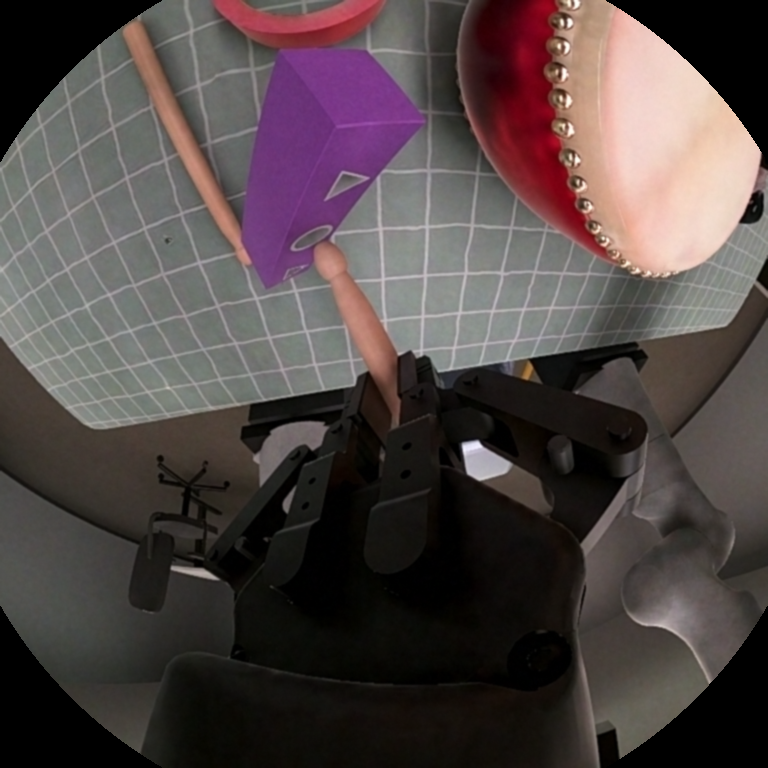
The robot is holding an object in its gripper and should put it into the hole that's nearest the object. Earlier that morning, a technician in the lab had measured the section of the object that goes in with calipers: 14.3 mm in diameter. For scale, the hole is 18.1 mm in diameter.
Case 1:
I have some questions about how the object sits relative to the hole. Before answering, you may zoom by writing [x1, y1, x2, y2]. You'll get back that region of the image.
[280, 200, 410, 330]
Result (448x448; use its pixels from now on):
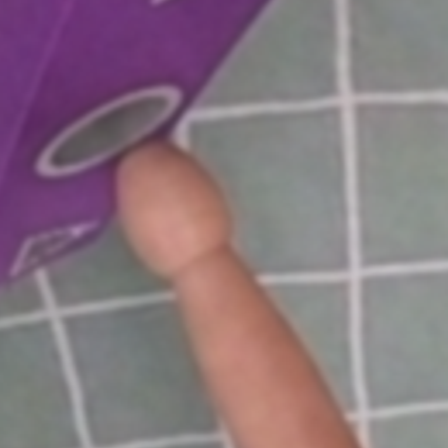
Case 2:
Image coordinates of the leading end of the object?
(139, 147)
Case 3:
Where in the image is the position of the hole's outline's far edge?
(118, 147)
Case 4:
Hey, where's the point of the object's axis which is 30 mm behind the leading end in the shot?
(238, 334)
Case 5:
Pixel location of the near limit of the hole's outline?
(98, 114)
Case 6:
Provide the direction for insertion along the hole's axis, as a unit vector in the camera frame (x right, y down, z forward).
[-0.47, -0.85, -0.23]
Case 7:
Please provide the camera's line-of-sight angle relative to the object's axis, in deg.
69°
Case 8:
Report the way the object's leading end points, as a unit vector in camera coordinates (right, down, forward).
[-0.46, -0.88, -0.14]
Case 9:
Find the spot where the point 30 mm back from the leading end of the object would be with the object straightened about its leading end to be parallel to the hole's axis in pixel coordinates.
(243, 334)
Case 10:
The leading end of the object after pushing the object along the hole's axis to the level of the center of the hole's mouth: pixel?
(125, 122)
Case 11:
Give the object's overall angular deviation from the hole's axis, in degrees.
5°
